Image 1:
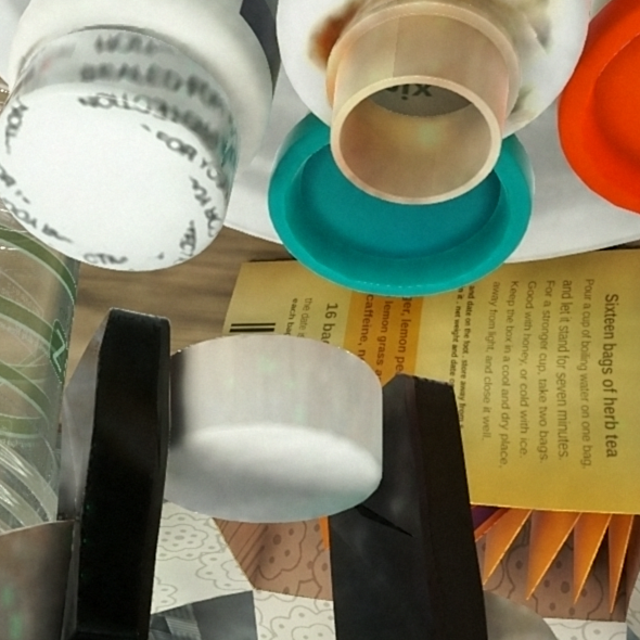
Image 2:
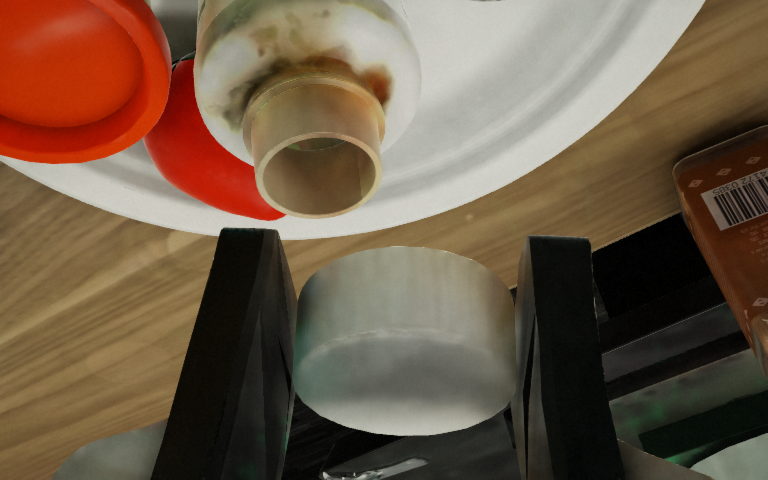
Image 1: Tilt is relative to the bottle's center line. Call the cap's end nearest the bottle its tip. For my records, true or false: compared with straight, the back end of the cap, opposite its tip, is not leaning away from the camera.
False
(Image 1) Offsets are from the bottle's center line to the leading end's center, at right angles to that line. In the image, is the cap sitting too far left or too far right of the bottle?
Left
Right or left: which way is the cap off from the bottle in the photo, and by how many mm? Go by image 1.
Left, 13 mm
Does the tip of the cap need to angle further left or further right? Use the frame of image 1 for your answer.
Further right
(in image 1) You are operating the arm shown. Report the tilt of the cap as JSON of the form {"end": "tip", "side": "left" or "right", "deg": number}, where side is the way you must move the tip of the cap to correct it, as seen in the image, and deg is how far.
{"end": "tip", "side": "right", "deg": 9}
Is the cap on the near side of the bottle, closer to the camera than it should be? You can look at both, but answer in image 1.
No
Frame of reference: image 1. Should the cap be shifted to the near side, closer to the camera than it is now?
Yes
